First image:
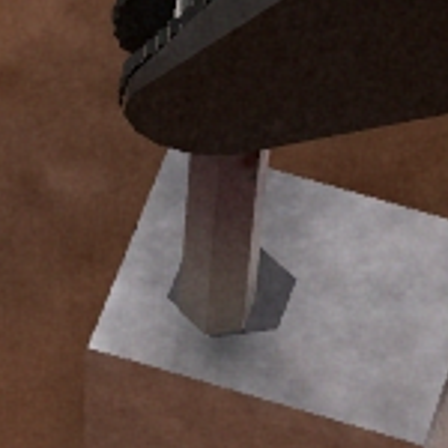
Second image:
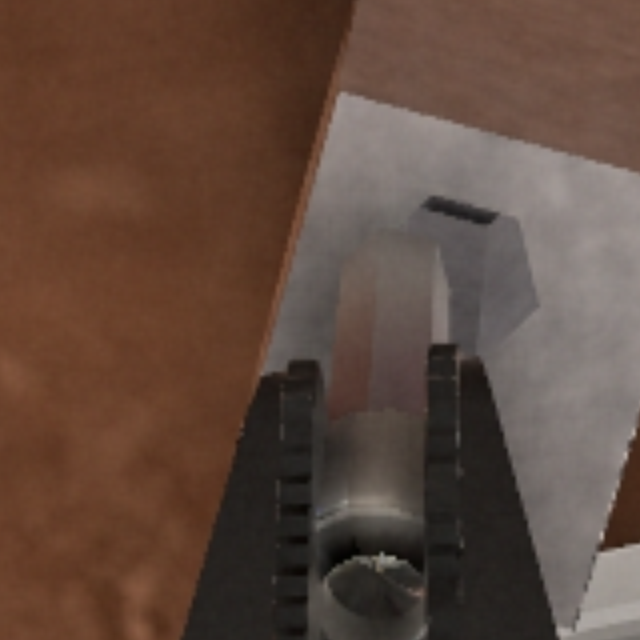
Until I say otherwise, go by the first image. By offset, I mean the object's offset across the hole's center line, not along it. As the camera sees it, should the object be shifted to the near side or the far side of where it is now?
the far side

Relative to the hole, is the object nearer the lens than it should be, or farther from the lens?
Nearer

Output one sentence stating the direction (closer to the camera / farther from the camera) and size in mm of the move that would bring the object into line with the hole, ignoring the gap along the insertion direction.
Move it 2 mm farther from the camera.

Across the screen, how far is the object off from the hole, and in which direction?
1 mm to the left

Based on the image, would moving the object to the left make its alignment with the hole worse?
Yes

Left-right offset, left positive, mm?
1 mm

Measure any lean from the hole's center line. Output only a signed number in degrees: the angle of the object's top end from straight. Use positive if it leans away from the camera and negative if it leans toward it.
2
